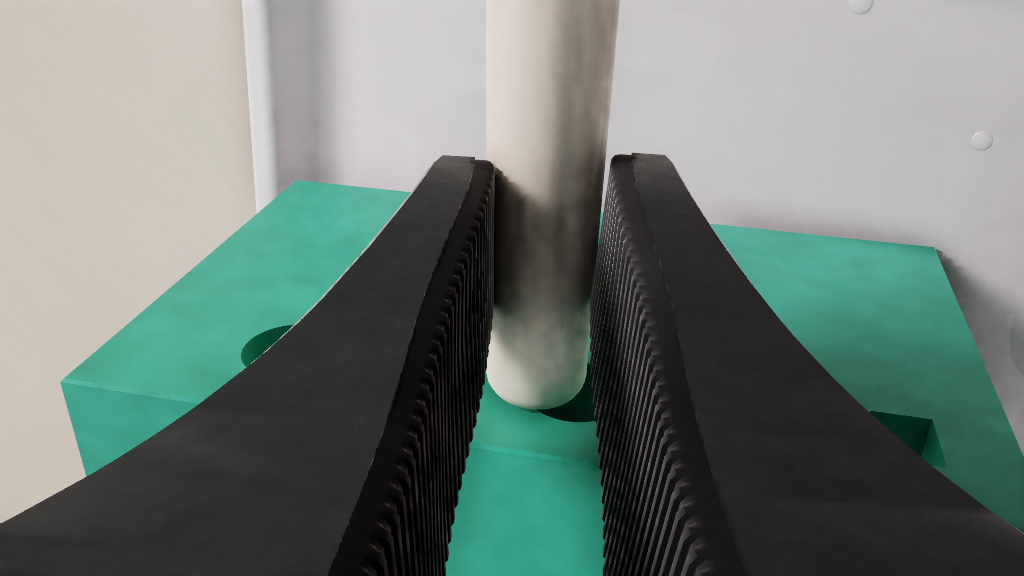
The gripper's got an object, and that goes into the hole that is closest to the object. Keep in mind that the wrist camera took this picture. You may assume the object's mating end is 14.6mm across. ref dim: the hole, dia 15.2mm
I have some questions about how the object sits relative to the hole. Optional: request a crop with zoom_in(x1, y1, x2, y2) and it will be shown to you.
zoom_in(340, 110, 770, 540)
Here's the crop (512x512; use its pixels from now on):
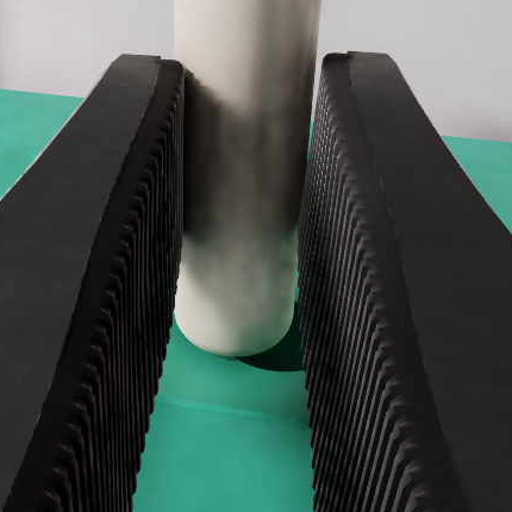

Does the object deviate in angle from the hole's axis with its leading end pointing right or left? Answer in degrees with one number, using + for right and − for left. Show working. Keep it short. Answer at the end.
Leading end at (232, 324)
30 mm back along its center line: (242, 117)
If it were straight, that would be at (240, 100)
The difference has a component of 3.2 px right
At about 9.21 px/mm, that's 3.2 / 9.21 = 0.3 mm
Its rear end leans asin(0.3 / 30) = 1° that way, so its leading end points left
Final answer: -1

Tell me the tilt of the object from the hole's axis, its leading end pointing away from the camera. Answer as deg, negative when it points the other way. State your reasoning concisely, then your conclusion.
If it were straight, the object would be seen about 55° from end-on
It's seen about 47° from end-on
Its rear end leans 55 - 47 = 8° toward the camera, so its leading end points away from the camera
Final answer: 8

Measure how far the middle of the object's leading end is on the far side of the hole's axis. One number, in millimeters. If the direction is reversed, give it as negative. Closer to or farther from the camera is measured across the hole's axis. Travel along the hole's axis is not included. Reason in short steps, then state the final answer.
Leading end at (232, 324), hole at (280, 333)
Gap along the axis ≈ 0.8 mm
Pushed straight in, it lands at (232, 329)
Its miss has a component of 1.4 px away from the camera
Scale that way ≈ 4.68 px/mm
Offset = 1.4 / 4.68 = 0.3 mm
Final answer: 0.3
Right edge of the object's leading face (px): (289, 328)
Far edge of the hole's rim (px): (280, 299)
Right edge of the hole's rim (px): (342, 337)
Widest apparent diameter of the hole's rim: 123 px
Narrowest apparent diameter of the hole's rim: 71 px
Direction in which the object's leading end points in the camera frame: [-0.02, 0.80, 0.60]
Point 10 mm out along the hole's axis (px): (284, 265)
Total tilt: 8 degrees
